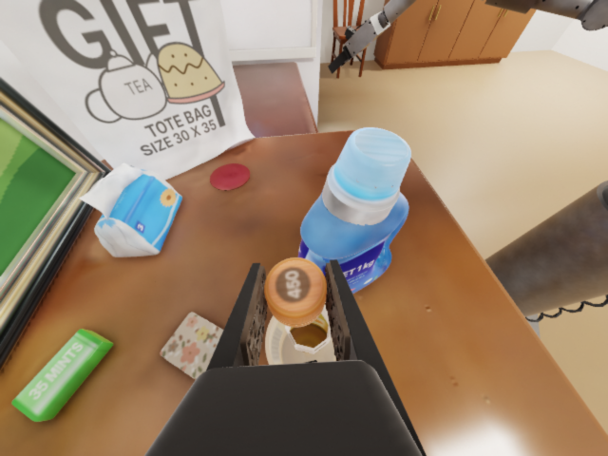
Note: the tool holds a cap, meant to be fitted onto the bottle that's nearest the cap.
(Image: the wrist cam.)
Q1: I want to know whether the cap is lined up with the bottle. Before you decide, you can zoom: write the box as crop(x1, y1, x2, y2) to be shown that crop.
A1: crop(220, 230, 380, 390)
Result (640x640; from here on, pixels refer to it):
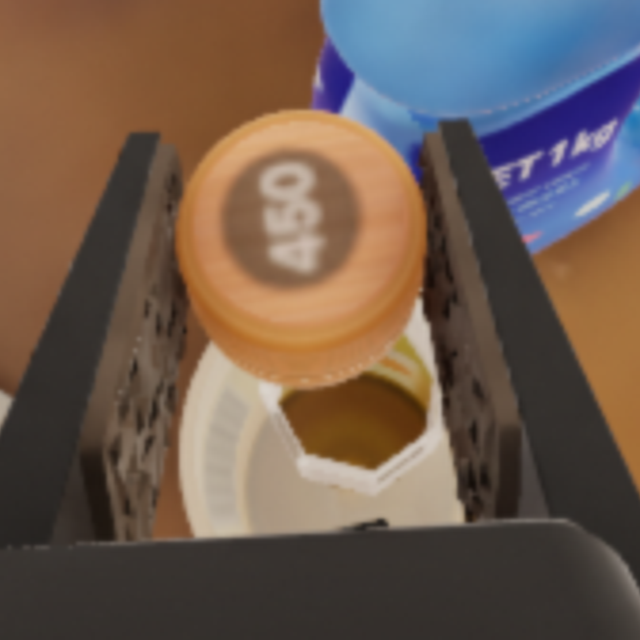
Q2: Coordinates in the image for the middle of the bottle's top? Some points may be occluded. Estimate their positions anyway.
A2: (357, 372)
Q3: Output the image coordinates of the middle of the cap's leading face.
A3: (306, 265)
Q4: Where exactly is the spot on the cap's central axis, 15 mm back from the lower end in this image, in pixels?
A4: (302, 226)
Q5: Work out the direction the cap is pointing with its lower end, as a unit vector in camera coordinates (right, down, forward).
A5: [0.01, 0.59, 0.80]
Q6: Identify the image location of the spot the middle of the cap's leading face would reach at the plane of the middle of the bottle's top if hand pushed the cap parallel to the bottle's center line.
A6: (307, 275)
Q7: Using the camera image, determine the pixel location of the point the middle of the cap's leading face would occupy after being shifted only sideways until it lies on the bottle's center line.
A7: (357, 365)
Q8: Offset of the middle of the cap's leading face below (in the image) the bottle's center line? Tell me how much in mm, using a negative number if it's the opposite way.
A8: -13.0
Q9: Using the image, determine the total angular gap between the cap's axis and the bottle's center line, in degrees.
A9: 1 degree
